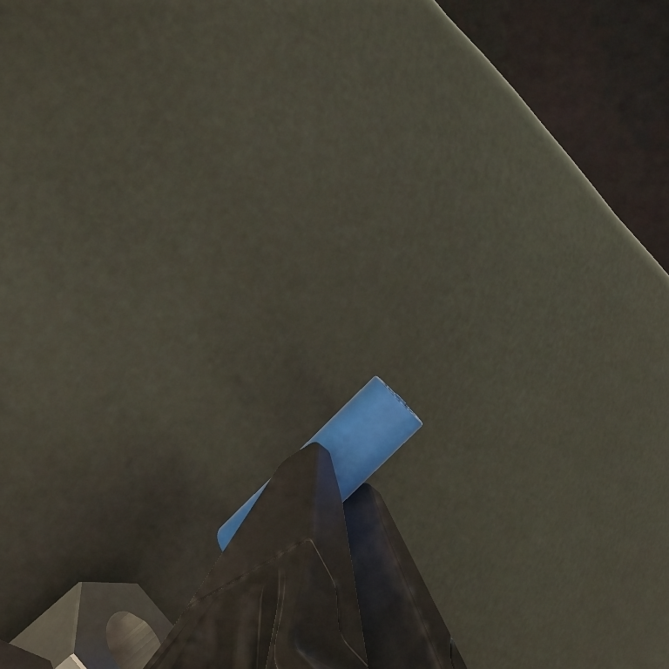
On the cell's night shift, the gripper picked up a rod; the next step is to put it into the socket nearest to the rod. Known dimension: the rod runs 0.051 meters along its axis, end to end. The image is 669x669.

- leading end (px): (238, 557)
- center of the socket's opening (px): (136, 647)
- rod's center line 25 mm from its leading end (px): (317, 479)
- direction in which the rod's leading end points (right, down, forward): [-0.71, 0.70, 0.06]
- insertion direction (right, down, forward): [-0.75, 0.66, 0.06]
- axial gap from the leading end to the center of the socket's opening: 25 mm
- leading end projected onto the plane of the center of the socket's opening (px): (155, 627)
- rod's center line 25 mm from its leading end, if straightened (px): (322, 484)
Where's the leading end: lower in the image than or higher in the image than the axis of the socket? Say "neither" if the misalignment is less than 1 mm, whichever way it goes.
neither
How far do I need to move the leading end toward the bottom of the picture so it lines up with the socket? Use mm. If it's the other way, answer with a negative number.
+1
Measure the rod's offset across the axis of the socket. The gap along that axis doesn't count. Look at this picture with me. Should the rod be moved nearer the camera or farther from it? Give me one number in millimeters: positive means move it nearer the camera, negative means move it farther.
+10 mm
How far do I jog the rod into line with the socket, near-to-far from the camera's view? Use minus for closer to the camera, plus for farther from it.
-10 mm
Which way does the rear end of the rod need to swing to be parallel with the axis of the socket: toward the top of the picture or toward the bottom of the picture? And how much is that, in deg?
4 deg down
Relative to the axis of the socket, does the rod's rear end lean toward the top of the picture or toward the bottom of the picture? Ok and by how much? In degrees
4 deg up
